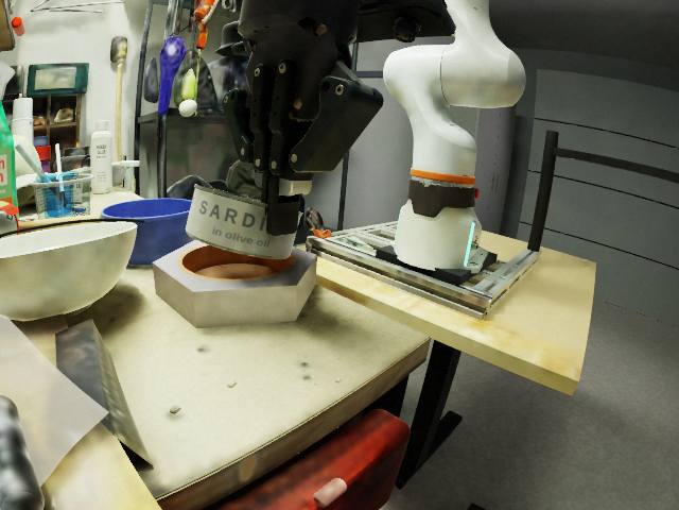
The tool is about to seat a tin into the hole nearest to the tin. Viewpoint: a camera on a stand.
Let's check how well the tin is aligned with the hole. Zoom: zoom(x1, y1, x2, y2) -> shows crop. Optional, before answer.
zoom(120, 130, 330, 340)
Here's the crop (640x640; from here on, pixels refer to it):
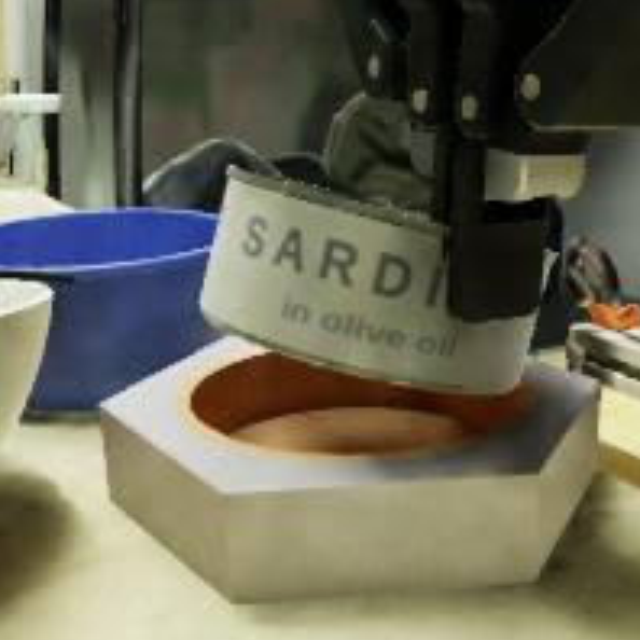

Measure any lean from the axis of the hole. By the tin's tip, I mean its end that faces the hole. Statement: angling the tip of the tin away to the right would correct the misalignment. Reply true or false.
true

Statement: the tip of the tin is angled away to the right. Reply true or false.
false

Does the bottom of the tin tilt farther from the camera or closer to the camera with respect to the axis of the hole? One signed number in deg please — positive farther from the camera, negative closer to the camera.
-8

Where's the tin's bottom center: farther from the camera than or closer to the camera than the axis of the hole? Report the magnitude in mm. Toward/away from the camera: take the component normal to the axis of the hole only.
Can't tell exactly from this view: probably between 1 mm closer and 9 mm farther. I'd look again from closer, or from another side.

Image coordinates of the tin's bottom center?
(358,347)

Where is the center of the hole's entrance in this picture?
(355,390)

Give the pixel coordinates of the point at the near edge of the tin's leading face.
(365,378)

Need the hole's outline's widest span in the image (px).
332

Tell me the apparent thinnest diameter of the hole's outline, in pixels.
111

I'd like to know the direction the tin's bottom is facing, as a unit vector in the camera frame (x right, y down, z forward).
[-0.28, 0.96, 0.10]

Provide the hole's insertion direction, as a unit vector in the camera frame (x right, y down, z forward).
[-0.08, 0.95, 0.31]

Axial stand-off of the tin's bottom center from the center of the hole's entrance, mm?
11 mm

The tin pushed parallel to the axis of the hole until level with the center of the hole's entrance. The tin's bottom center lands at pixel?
(358,389)

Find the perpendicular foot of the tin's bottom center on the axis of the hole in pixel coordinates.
(354,347)
